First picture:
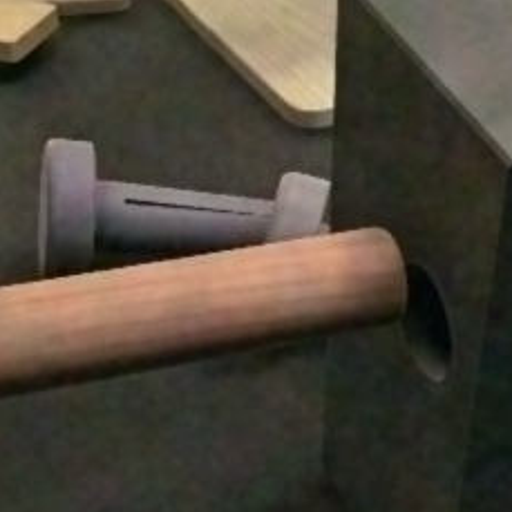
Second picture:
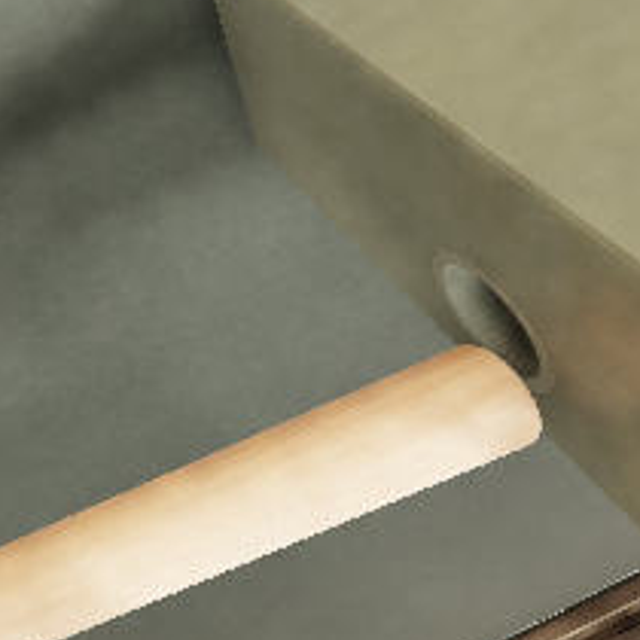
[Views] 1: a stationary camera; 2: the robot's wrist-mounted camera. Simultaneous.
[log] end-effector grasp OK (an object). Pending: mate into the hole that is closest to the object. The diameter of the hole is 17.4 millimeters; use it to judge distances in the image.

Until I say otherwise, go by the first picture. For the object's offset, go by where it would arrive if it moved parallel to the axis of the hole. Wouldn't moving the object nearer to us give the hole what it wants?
No
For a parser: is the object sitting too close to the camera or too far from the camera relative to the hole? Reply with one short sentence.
It is too close to the camera.
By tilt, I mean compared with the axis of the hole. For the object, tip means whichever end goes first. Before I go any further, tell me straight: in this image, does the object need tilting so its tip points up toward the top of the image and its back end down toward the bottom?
Yes
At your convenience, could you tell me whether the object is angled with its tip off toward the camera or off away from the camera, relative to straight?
Toward
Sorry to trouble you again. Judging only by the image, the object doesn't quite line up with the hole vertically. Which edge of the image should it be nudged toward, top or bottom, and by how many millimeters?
Bottom, 7.6 mm
